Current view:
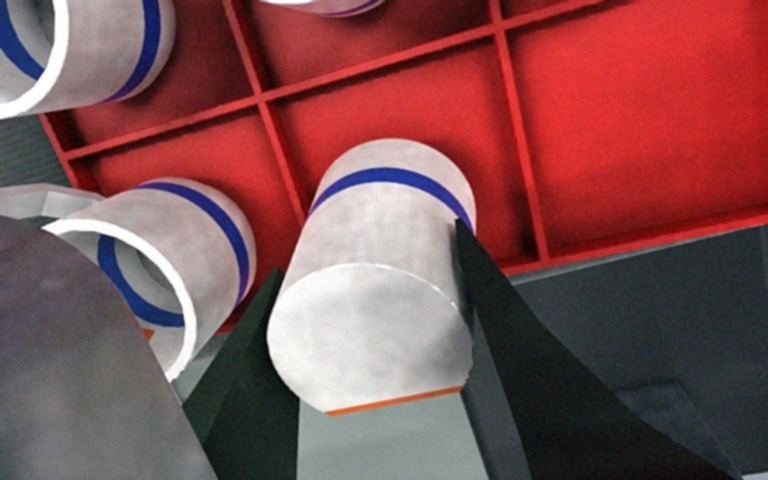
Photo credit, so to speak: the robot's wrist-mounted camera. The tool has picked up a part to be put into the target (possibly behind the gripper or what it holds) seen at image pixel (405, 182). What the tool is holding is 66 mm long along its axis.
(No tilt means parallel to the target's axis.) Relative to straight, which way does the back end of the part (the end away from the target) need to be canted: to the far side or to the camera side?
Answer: Camera side
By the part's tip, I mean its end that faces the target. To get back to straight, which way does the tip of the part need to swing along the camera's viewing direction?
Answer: Away from the camera
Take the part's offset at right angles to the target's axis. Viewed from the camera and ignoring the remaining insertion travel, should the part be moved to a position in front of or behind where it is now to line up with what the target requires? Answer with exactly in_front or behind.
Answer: in_front
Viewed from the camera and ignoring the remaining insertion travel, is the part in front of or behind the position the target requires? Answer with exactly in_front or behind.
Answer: behind
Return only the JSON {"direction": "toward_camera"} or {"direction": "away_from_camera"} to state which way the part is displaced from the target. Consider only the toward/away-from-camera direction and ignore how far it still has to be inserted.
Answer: {"direction": "away_from_camera"}
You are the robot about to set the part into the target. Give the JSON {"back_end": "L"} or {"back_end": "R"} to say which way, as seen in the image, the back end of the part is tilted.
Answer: {"back_end": "R"}
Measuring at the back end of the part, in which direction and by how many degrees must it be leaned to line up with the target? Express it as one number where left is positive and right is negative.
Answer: +4°
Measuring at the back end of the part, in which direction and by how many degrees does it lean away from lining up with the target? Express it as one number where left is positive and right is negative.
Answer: -4°
